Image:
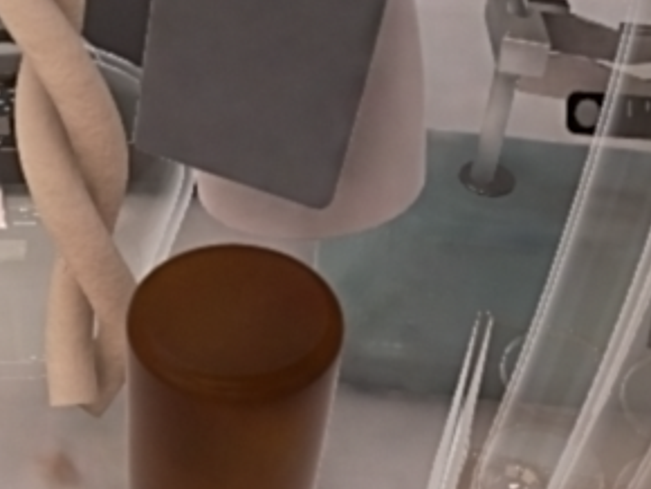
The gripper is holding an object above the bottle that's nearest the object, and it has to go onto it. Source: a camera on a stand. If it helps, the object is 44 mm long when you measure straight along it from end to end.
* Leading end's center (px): (311, 179)
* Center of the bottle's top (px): (237, 304)
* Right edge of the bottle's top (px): (342, 313)
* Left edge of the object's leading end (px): (198, 185)
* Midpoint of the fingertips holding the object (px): (276, 96)
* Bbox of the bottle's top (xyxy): [131, 237, 342, 381]
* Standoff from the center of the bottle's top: 22.1 mm
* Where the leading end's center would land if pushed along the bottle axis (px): (296, 307)
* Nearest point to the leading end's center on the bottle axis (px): (245, 176)
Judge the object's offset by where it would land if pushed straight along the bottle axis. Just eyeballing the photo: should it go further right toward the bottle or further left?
It should go further left.
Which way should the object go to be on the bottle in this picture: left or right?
left
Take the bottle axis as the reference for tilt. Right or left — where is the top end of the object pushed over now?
It is pushed over to the left.
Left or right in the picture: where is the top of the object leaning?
Left
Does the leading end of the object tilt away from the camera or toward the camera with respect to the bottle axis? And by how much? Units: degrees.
6.1° toward
